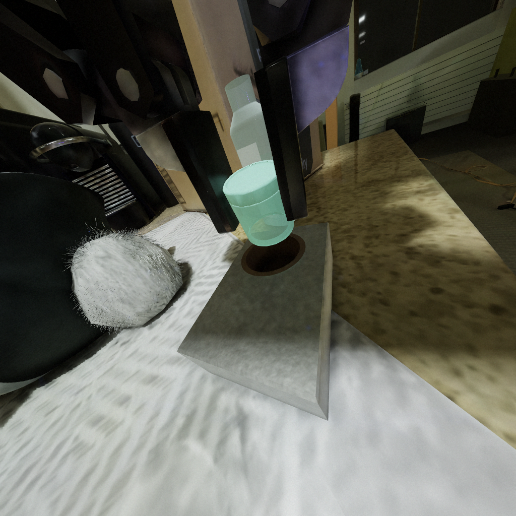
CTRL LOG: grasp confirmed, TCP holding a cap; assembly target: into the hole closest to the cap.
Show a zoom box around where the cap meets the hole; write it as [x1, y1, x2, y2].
[190, 150, 360, 320]
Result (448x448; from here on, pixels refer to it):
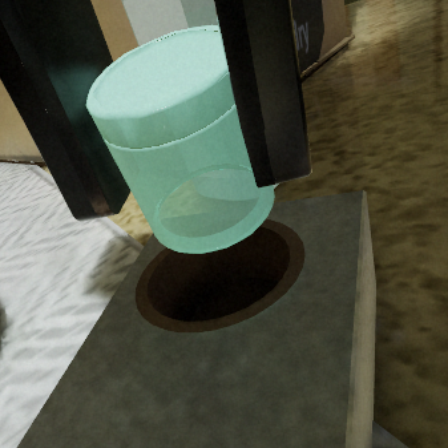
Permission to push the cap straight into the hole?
Not yet. Swing the cap's top 12° away from the camera, pivoting on its bottom. Move the cap 3.2 mm left and 2.0 mm towards the camera. Then push it straight in.
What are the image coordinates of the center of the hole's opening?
x=215, y=267
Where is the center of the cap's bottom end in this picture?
x=211, y=207
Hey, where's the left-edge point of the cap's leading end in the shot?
x=153, y=230
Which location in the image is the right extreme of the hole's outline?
x=286, y=241
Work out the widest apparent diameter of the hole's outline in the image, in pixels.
150 px
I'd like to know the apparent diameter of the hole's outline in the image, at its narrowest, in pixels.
85 px
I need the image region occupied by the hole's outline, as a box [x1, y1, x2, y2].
[147, 225, 290, 321]
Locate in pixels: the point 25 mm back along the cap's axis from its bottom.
x=160, y=70
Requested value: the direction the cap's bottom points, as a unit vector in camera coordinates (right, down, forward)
[0.33, 0.60, 0.73]
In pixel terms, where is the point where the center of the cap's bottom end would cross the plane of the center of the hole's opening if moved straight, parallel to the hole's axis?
x=228, y=256
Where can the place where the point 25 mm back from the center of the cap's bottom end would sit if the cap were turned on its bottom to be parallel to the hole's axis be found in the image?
x=158, y=60
